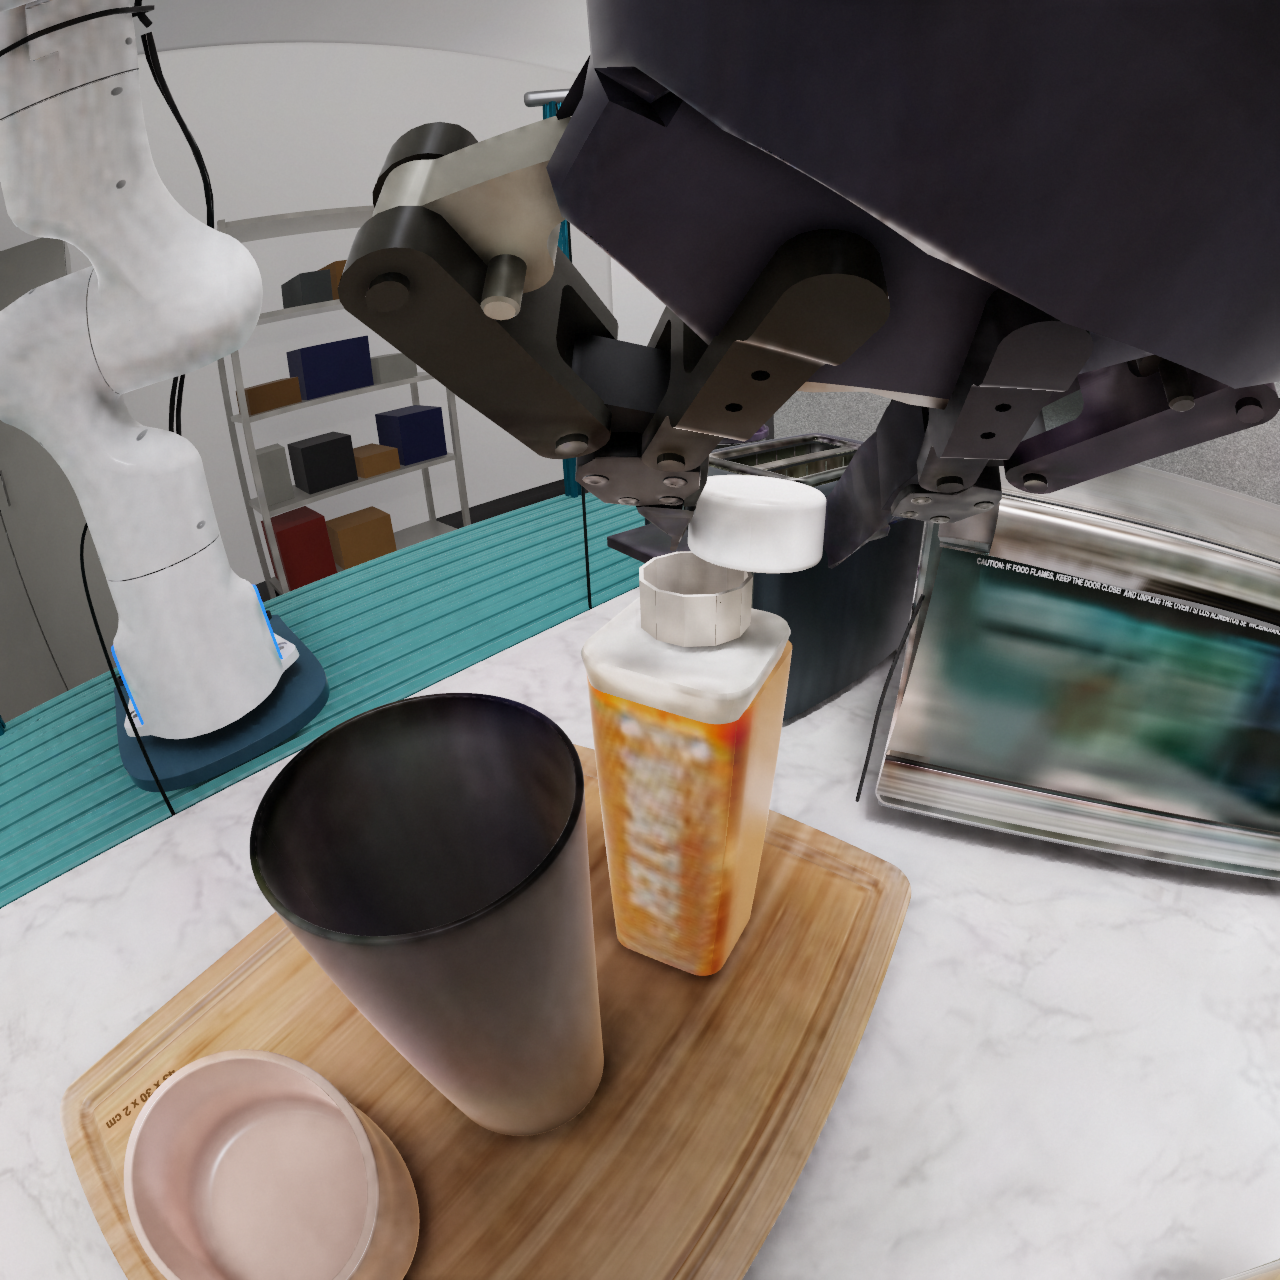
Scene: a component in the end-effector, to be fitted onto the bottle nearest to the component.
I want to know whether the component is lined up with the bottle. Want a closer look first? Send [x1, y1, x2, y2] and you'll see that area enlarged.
[570, 320, 940, 690]
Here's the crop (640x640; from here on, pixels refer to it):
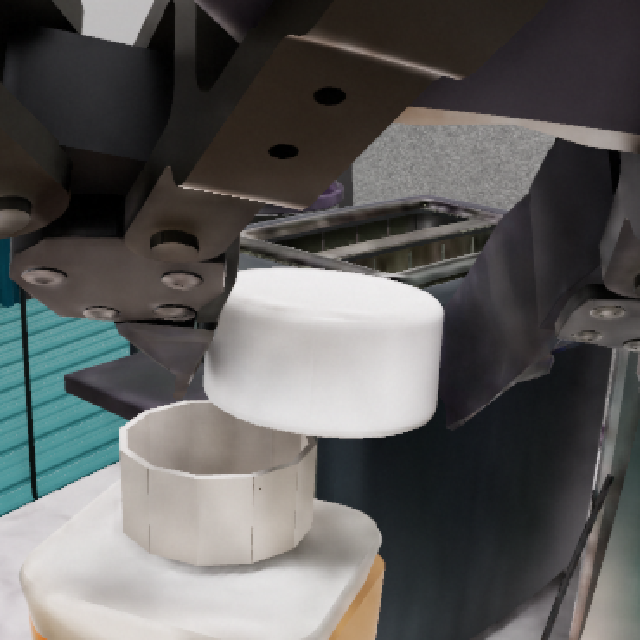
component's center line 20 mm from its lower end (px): (328, 292)
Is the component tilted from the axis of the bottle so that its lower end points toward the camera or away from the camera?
toward
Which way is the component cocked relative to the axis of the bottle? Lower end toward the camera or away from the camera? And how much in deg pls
toward, 4°
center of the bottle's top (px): (216, 436)
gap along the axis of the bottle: 8.2 mm
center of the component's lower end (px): (319, 400)
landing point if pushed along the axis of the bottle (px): (317, 442)
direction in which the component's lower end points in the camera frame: [-0.03, 0.90, 0.44]
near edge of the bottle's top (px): (210, 479)
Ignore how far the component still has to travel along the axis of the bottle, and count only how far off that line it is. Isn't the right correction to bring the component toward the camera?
No
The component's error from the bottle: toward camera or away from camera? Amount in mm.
Toward camera, 1.4 mm.
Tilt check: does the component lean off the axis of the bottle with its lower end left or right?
left
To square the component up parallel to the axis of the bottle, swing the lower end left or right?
right
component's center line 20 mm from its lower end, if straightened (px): (323, 294)
